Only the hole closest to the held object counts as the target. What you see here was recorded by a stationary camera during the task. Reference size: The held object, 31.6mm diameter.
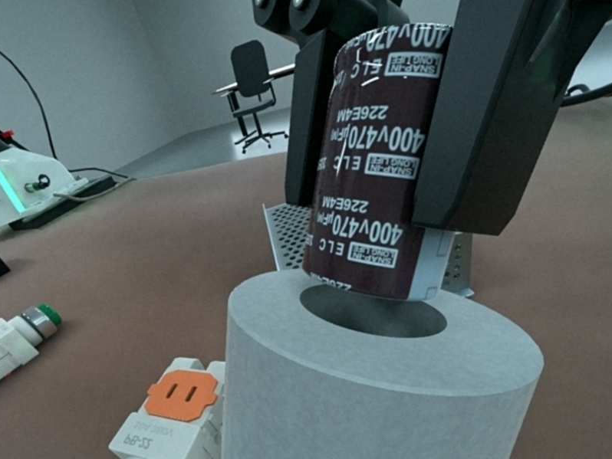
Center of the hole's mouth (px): [369, 305]
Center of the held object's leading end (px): [366, 280]
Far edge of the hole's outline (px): [372, 286]
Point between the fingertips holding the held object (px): [378, 217]
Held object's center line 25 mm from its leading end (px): [389, 172]
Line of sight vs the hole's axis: 71 degrees
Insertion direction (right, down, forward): [-0.09, 0.95, 0.29]
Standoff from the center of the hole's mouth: 5.6 mm
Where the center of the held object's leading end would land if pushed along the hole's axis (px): [362, 302]
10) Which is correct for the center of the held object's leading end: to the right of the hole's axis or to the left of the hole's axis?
Left
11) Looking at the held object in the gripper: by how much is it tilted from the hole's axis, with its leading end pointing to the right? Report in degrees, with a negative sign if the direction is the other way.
-2
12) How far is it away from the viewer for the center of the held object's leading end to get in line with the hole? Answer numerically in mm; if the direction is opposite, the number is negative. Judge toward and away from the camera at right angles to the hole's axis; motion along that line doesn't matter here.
-0.9
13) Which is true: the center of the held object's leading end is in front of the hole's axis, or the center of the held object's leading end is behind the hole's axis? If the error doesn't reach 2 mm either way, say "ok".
ok
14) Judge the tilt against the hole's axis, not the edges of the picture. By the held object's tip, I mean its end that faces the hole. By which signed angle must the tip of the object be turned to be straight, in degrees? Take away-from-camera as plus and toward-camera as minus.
+4°
